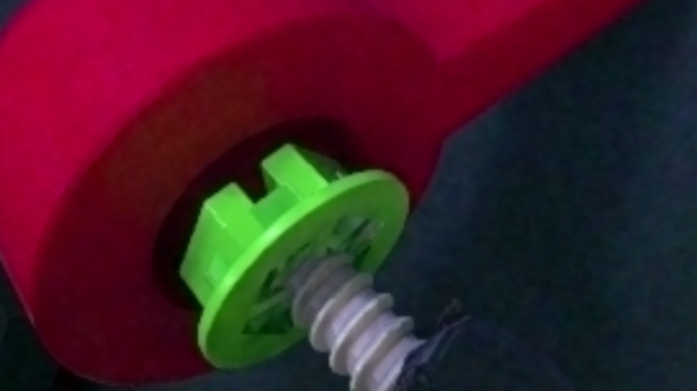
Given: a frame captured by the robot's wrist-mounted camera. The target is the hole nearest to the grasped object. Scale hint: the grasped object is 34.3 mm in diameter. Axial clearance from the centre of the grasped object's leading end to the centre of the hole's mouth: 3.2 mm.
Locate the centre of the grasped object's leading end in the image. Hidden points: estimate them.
[257, 212]

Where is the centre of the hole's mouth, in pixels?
[267, 218]

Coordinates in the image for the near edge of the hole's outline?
[218, 156]

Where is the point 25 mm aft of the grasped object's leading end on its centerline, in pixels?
[373, 345]

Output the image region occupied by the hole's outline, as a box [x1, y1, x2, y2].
[151, 117, 368, 311]

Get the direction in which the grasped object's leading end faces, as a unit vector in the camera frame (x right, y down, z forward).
[-0.64, -0.62, 0.46]

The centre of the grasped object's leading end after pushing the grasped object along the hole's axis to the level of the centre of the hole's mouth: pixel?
[246, 198]

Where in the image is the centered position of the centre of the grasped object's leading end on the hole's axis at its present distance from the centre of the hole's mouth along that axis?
[279, 233]

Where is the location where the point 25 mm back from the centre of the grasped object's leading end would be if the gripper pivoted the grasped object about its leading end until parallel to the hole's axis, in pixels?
[361, 343]

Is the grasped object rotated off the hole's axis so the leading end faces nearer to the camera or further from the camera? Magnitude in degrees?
Nearer, 8 degrees

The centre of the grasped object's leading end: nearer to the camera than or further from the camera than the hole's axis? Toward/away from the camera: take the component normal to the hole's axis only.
Nearer
